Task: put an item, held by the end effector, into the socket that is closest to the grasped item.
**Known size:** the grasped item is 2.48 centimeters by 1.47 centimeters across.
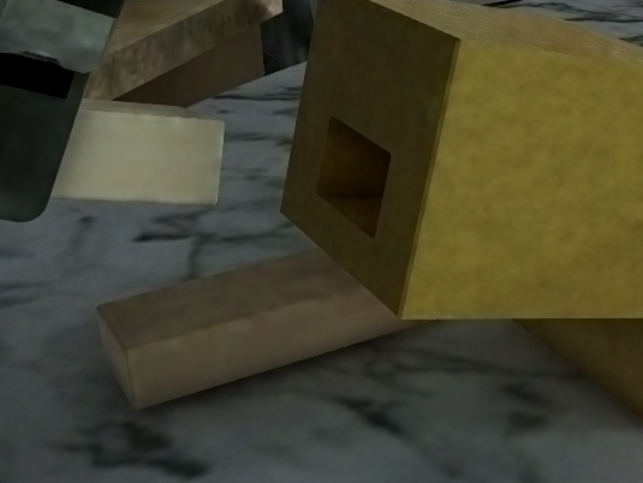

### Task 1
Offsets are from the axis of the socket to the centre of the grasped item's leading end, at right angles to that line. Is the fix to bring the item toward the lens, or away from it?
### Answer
Toward the lens, 10.3 mm.
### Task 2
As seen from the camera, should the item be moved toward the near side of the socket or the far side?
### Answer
near
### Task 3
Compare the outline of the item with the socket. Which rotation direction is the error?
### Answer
Counterclockwise
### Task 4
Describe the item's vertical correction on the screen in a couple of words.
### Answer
Move it down
